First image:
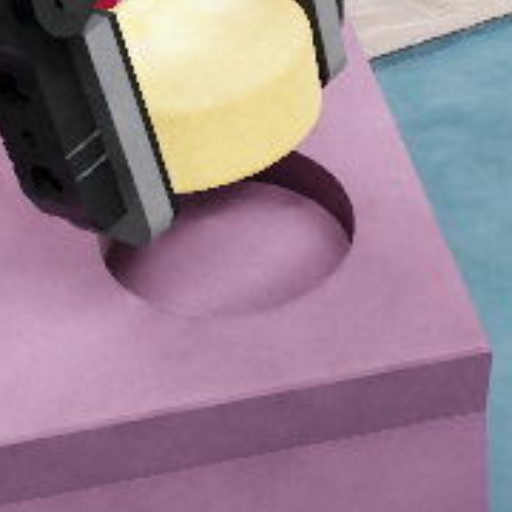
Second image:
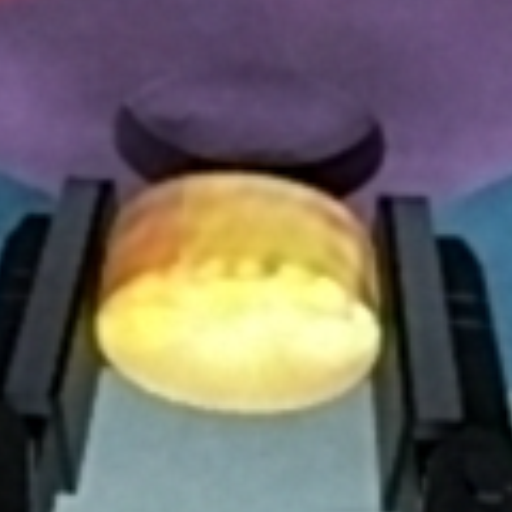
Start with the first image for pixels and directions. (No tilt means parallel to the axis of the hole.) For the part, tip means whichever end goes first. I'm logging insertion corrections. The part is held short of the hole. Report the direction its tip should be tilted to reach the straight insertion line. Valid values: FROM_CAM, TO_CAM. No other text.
FROM_CAM
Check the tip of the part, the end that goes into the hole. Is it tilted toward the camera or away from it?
Toward the camera
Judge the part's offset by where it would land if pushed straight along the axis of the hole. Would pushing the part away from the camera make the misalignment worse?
Yes
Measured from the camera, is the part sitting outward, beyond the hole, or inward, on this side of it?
Outward
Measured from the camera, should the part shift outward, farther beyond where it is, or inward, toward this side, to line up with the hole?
Inward
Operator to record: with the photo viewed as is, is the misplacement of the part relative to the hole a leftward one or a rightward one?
Leftward
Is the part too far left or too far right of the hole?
left
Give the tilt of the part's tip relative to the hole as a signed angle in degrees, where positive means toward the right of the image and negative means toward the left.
+7°
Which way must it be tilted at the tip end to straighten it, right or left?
left
